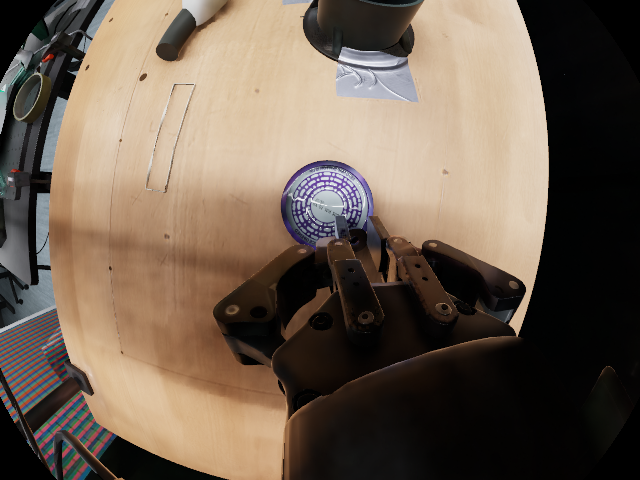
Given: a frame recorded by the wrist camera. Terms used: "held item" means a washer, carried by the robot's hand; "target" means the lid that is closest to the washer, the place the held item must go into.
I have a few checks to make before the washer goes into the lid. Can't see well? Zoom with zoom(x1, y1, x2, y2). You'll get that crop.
zoom(220, 70, 500, 350)
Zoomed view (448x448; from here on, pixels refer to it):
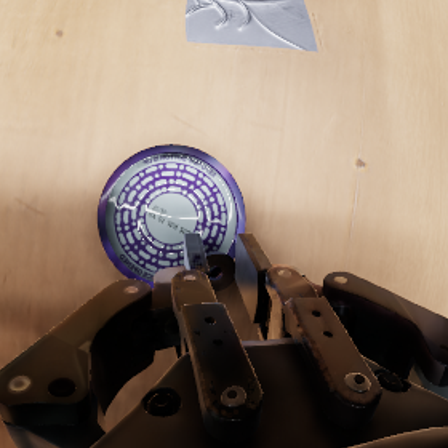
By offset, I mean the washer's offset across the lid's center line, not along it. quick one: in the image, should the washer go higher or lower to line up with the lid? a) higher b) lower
a
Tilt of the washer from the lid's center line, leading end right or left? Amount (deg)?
Hard to tell from this view: probably between 47 degrees left and 32 degrees right. I'd look again from closer, or from another side.
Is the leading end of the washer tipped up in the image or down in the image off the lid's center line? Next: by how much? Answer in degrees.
Unclear from this view: somewhere between 37 degrees up and 42 degrees down. A closer look or another angle would help.
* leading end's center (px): (214,271)
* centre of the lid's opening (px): (172,218)
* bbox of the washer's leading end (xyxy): [192, 251, 236, 289]
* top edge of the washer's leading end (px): (216,251)
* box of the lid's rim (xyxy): [105, 152, 237, 284]
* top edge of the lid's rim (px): (172,152)
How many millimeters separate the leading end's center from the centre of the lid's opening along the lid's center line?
Unclear from nearly end-on: roughly 0 to 18 mm. A look from the side would help.
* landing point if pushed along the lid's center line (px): (212,269)
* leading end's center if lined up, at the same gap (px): (172,218)
